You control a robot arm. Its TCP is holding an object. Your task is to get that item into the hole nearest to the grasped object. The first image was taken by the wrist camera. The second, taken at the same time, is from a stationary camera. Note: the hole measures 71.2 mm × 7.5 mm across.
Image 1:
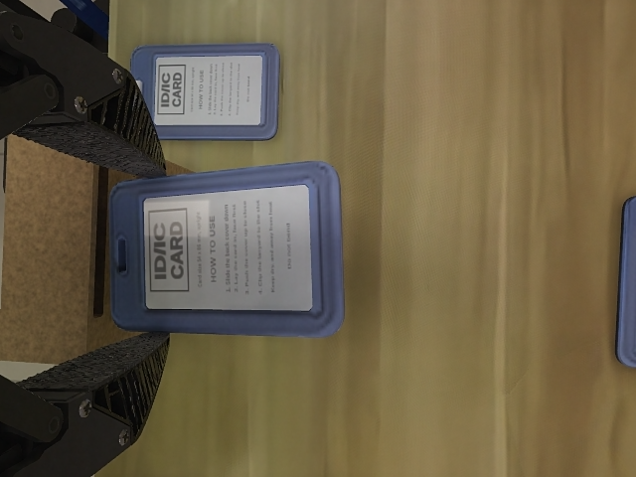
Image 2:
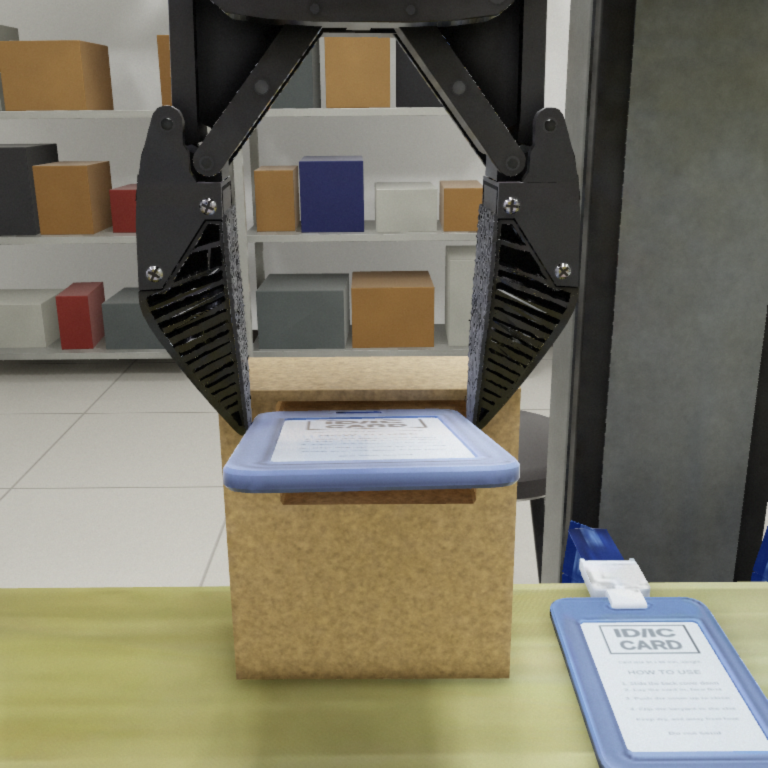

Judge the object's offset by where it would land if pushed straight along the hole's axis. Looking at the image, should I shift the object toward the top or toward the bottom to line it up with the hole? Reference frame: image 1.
Shift it toward the top of the image.
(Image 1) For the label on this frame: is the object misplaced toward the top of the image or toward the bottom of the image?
Bottom
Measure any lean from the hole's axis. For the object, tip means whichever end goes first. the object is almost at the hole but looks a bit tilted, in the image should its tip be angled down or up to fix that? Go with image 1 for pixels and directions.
its tip should be angled up.
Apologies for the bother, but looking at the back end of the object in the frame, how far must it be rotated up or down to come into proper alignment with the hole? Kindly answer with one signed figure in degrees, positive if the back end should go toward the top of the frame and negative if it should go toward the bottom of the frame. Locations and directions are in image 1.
-3.7°
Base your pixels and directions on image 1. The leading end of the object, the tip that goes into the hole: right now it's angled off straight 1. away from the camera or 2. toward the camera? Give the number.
1
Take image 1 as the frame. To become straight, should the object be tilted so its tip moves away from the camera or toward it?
It should be tilted so its tip moves toward the camera.
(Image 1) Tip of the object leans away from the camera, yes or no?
Yes
